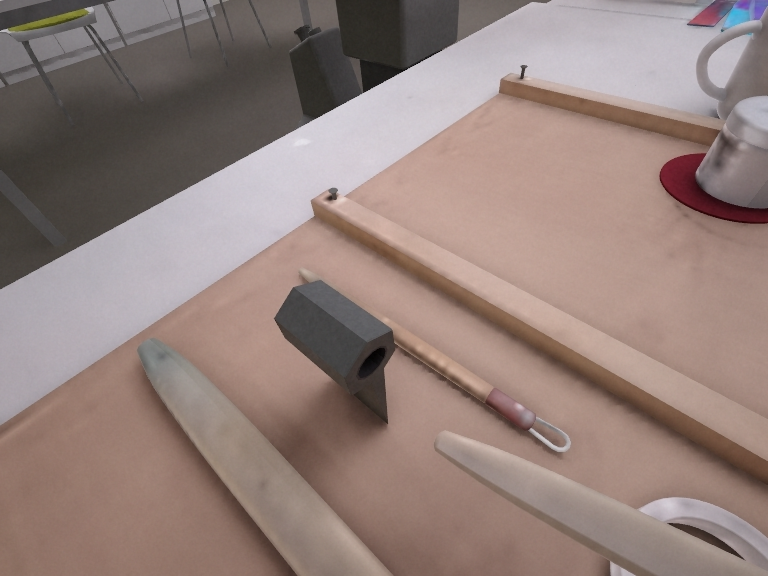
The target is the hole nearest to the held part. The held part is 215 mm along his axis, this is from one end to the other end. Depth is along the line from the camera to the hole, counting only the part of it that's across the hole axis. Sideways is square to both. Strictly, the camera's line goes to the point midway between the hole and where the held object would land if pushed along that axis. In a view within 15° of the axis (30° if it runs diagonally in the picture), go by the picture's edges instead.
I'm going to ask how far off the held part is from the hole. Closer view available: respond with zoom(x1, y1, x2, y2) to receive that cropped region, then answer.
zoom(280, 176, 680, 576)
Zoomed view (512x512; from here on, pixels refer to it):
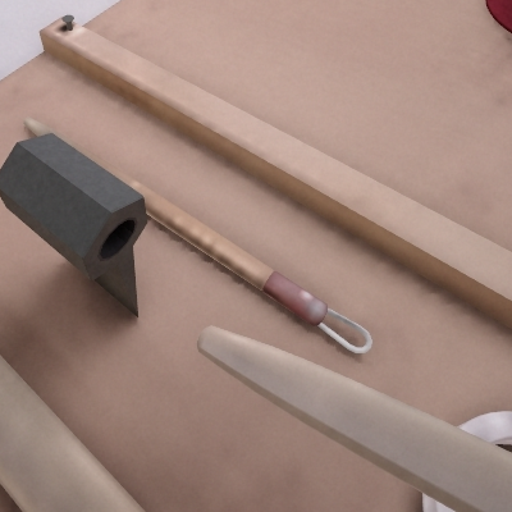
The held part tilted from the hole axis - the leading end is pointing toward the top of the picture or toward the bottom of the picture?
Down
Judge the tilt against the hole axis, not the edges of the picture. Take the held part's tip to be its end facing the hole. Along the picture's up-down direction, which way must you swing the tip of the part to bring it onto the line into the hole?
Upward
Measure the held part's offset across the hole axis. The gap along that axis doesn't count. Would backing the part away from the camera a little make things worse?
No
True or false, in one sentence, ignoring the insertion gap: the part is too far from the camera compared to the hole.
False, it is not too far from the camera.
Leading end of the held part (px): [201, 336]
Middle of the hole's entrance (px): [118, 239]
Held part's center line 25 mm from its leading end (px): [301, 387]
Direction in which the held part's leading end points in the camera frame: [-0.83, -0.27, 0.49]
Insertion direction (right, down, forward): [-0.74, -0.47, 0.48]
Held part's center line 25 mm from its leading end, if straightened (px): [291, 409]
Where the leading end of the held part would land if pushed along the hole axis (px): [100, 255]
